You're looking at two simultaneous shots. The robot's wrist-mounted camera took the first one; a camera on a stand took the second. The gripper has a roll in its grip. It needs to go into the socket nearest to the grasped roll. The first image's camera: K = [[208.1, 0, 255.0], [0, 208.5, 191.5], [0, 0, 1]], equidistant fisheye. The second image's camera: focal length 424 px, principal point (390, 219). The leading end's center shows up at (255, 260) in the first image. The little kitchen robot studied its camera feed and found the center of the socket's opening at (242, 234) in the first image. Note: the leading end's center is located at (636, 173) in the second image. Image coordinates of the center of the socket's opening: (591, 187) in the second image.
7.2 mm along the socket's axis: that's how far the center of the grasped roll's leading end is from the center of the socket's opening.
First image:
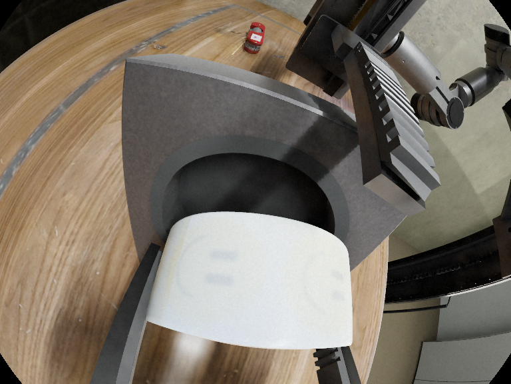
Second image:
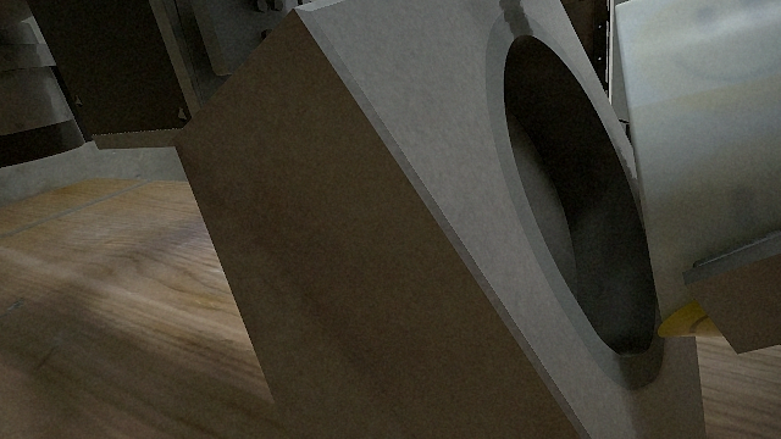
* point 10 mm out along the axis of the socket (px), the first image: (238, 256)
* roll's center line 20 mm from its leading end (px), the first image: (247, 313)
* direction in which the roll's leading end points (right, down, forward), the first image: [0.13, -0.77, 0.62]
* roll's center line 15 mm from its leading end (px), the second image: (726, 160)
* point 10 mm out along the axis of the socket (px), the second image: (643, 169)
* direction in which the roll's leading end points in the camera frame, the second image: [-0.85, 0.12, 0.52]
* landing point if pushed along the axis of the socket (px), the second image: (601, 185)
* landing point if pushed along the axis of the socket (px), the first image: (257, 245)

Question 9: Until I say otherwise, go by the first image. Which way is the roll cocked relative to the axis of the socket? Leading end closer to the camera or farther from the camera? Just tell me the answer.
closer

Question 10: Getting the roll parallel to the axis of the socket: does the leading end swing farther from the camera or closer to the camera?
farther

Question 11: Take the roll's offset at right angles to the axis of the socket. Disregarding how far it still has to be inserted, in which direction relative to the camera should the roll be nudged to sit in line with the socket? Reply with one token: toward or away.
toward

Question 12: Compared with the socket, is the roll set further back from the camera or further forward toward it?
Further back

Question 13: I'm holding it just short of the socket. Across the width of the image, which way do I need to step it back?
To the left.

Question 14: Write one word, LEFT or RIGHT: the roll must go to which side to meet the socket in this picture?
LEFT
